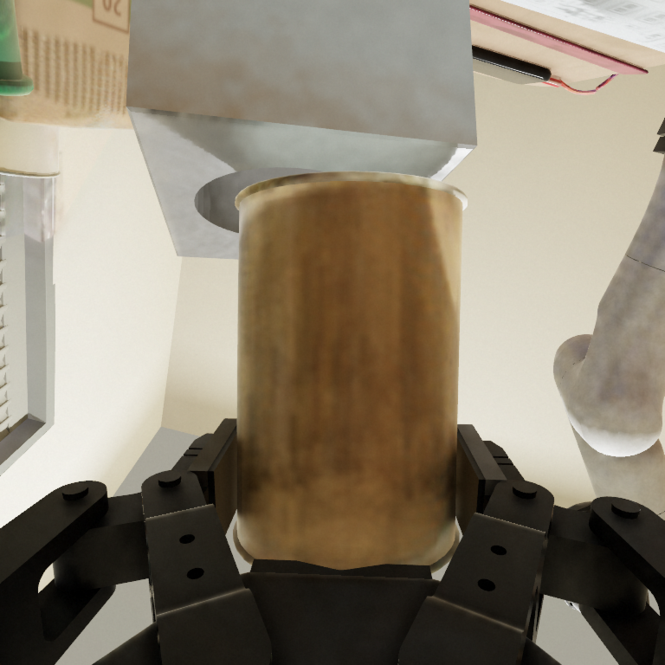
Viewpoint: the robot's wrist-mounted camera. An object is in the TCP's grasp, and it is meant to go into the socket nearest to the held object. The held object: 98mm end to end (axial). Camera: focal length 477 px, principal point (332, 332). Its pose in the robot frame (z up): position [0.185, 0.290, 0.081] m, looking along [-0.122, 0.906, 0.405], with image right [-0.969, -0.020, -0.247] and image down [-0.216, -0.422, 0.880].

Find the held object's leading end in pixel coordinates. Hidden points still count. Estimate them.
(350, 202)
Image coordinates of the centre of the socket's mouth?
(289, 210)
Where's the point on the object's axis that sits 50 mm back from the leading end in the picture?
(349, 372)
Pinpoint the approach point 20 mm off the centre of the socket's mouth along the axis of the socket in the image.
(289, 263)
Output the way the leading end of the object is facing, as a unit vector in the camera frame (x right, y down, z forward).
[0.00, -1.00, -0.04]
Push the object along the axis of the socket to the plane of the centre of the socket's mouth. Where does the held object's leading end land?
(349, 164)
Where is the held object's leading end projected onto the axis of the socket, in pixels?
(289, 241)
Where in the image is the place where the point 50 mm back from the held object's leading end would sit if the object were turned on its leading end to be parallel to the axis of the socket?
(353, 373)
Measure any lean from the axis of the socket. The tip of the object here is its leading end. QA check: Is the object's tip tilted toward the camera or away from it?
The tip is tilted 10° toward the camera.
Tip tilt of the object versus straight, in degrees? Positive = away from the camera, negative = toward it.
-10°
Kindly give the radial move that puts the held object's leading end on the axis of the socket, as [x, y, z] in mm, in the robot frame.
[15.2, 29.2, 23.4]
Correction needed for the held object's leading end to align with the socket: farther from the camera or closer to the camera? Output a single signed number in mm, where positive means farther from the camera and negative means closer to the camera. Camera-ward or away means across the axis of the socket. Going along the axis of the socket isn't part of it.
35.0
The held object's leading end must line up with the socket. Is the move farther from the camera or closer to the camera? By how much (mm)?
Farther, 35.0 mm
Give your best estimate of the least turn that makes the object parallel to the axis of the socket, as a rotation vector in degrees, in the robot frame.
[10, -1, 2]
